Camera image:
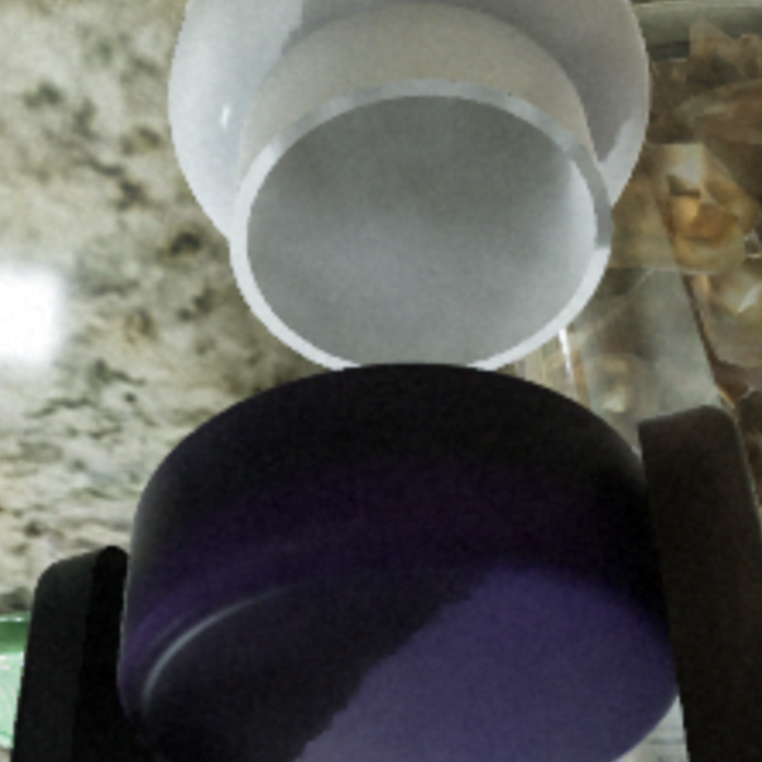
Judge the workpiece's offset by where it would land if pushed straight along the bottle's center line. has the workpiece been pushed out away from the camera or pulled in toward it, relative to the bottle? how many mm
pushed out away from the camera, 7.2 mm

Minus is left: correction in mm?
3.6 mm

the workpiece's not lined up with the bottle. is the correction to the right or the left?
to the right

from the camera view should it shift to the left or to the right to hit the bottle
to the right
